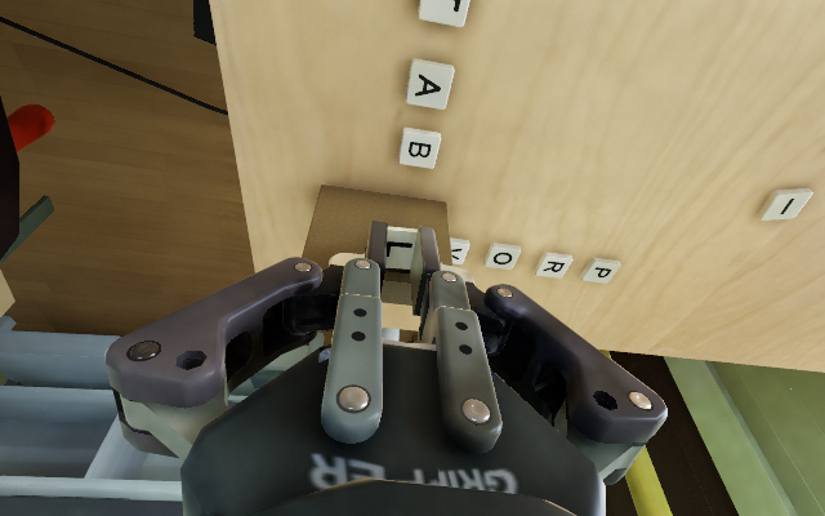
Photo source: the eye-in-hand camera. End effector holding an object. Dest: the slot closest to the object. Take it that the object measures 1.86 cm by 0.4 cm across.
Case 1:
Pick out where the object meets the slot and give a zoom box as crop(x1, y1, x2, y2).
crop(330, 200, 460, 330)
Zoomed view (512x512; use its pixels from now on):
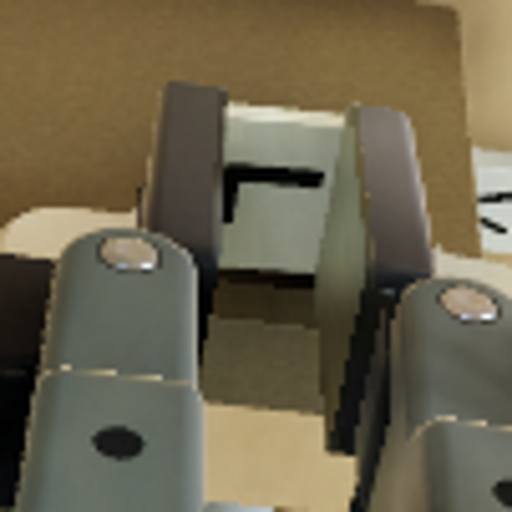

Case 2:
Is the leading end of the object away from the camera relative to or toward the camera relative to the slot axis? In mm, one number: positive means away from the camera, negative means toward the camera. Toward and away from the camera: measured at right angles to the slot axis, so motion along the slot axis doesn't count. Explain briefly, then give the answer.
Leading end at (253, 263), slot at (294, 259)
Gap along the axis ≈ 1.9 mm
Pushed straight in, it lands at (251, 274)
Its miss has a component of 23.2 px toward the camera
Scale that way ≈ 6.23 px/mm
Offset = 23.2 / 6.23 = 3.7 mm
Answer: -3.7

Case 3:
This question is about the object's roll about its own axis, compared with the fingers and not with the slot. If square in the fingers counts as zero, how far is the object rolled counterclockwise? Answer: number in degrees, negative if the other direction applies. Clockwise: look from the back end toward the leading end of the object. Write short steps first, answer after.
Across its leading end, its midline runs from (173, 257) to (331, 269)
Square in the fingers, that would run from (173, 252) to (333, 274)
So it's rolled about 8° counterclockwise
Answer: 8

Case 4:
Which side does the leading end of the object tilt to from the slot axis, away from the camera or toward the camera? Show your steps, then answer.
If it were straight, the object would be seen about 43° from end-on
It's seen about 64° from end-on
Its back end leans 64 - 43 = 21° away from the camera, so its leading end points toward the camera
Answer: toward

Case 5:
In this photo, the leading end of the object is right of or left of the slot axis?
left

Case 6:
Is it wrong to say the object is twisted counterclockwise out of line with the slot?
No

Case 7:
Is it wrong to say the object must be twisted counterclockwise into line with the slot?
Yes

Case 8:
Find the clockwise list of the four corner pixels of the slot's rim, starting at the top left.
(195, 219), (392, 243), (394, 300), (190, 276)

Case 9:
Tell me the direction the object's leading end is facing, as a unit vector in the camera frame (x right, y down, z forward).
[-0.18, 0.89, 0.42]

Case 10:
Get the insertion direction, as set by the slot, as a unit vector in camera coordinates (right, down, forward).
[-0.17, 0.69, 0.71]

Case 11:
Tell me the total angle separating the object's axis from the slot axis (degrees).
20
